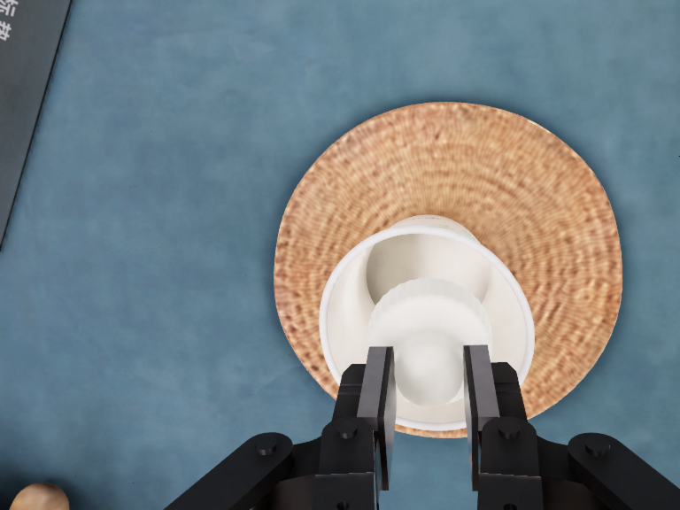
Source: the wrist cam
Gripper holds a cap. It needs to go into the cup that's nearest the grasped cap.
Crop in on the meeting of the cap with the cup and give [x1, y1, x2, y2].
[250, 80, 660, 490]
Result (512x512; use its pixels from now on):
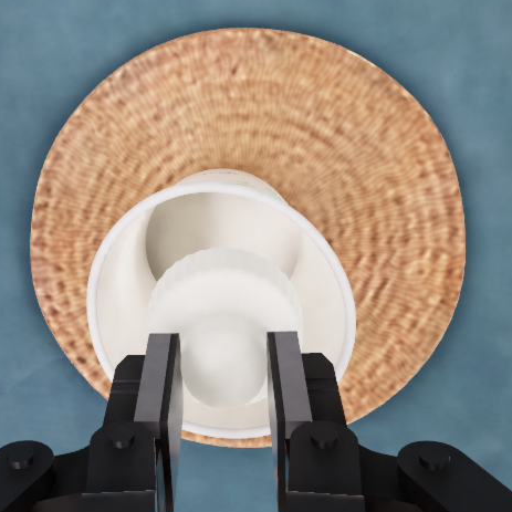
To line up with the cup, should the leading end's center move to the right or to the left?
left
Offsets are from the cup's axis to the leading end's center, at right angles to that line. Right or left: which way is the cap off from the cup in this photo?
It's off to the right.
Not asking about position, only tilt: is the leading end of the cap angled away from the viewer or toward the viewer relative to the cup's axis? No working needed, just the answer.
toward
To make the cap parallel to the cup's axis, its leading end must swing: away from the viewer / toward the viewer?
away
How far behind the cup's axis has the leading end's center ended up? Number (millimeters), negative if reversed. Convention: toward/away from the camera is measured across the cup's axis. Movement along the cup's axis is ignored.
-4.6
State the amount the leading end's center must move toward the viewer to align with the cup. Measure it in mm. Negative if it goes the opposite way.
-4.6
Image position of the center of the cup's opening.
(220, 315)
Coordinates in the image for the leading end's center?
(224, 317)
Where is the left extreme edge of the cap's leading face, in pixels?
(147, 312)
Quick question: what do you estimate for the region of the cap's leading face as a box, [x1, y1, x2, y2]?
[148, 246, 301, 384]
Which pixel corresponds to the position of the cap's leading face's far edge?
(219, 384)
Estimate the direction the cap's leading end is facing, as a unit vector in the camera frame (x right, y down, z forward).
[0.12, -0.34, 0.93]
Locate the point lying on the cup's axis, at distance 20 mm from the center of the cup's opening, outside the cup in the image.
(218, 342)
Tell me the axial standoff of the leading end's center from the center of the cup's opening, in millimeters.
14.2
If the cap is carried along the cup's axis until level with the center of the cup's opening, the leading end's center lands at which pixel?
(224, 300)
